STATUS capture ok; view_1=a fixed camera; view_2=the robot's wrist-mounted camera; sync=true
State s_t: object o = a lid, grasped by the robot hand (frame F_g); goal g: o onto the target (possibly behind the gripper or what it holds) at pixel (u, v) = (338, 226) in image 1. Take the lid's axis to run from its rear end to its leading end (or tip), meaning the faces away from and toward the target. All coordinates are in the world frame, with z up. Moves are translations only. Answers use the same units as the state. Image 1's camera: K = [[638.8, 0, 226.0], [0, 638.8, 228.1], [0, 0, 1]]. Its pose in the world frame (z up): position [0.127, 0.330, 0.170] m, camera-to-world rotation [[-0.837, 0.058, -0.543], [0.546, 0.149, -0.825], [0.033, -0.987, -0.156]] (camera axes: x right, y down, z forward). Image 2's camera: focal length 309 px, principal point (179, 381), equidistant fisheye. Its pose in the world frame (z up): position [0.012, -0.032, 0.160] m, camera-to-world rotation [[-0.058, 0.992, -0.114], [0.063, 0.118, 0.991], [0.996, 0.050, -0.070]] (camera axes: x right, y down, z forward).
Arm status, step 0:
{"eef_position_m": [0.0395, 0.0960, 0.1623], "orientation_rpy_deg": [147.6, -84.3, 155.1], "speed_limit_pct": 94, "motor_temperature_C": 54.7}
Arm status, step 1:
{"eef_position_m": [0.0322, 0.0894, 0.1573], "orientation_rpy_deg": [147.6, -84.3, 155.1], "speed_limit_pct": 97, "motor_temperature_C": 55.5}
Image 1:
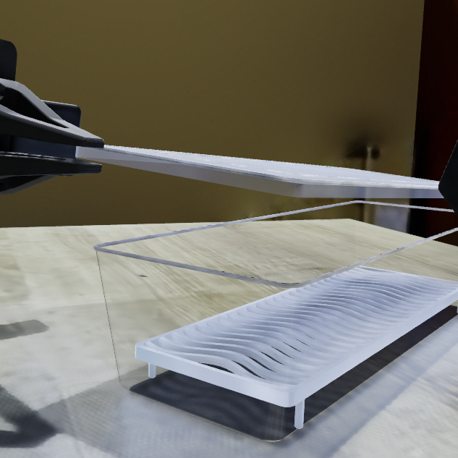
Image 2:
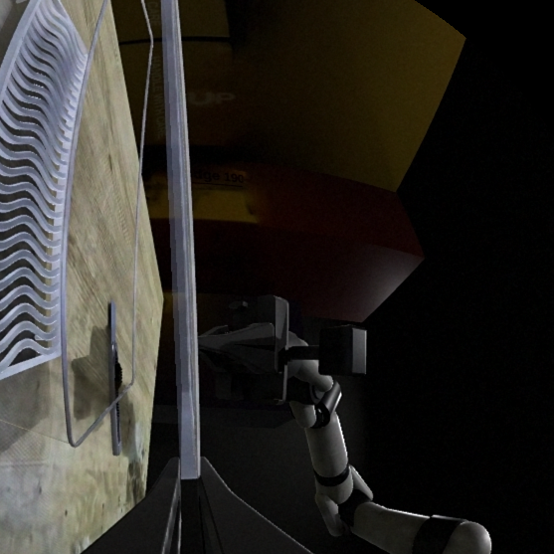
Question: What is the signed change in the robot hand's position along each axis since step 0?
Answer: [-0.0073, -0.0066, -0.0050]

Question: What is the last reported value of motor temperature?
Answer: 55.5 C
